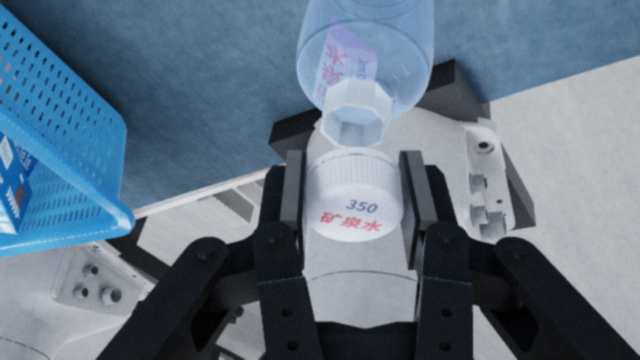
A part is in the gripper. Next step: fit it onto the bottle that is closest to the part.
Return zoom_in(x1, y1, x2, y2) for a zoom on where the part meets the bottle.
zoom_in(260, 60, 490, 290)
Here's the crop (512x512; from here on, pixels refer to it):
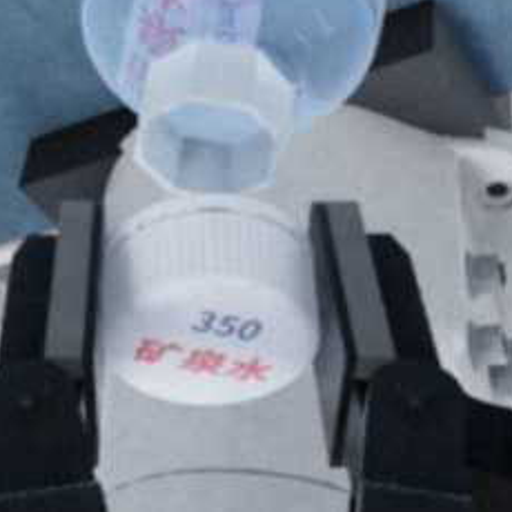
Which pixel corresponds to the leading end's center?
(207, 262)
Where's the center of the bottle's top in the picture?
(209, 151)
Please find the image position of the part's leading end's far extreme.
(199, 324)
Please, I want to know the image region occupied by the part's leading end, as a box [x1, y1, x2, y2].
[103, 191, 311, 324]
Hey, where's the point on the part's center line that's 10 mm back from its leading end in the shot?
(209, 313)
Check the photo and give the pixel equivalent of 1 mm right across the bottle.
5.8
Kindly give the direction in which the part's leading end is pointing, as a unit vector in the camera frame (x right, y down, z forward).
[0.00, -0.78, 0.63]
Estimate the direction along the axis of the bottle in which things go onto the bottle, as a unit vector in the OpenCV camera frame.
[0.14, -0.80, 0.58]
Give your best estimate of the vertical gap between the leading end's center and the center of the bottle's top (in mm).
25.5
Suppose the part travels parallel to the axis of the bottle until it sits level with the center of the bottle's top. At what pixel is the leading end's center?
(223, 143)
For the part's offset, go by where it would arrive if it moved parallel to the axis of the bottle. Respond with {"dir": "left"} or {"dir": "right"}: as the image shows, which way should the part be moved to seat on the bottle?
{"dir": "left"}
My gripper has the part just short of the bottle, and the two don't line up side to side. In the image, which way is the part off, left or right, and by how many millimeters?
Right, 2.2 mm
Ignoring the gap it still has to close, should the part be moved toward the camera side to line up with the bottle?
No
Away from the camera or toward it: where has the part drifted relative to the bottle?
Toward it
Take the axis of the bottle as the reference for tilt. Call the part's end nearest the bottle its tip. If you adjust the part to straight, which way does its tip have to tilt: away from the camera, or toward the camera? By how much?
Toward the camera, 3 degrees
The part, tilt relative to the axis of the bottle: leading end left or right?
left
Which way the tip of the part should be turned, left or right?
It should be turned to the right.
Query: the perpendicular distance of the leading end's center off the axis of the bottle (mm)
3.3
